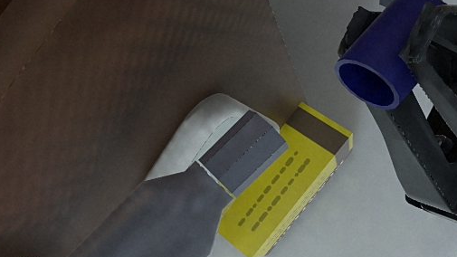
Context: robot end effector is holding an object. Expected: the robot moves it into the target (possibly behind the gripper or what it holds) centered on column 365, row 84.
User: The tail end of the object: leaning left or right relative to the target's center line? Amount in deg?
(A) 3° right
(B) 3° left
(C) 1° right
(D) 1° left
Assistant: B

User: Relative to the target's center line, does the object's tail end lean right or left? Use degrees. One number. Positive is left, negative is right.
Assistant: +3

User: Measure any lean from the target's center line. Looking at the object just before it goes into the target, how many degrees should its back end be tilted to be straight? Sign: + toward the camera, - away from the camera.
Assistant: +6°

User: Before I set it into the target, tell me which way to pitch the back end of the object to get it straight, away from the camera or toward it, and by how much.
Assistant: Toward the camera by 6°

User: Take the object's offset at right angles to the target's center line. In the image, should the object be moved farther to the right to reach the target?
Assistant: Yes

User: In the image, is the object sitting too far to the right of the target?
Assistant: No

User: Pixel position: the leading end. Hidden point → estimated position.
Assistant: (268, 128)

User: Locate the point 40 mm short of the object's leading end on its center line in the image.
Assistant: (157, 236)

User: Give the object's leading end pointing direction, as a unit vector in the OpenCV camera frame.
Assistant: [0.70, -0.71, -0.11]

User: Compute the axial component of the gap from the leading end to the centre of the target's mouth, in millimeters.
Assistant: 23.5 mm

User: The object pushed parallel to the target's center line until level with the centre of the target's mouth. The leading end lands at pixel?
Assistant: (331, 60)

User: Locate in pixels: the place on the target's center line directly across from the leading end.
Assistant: (301, 154)
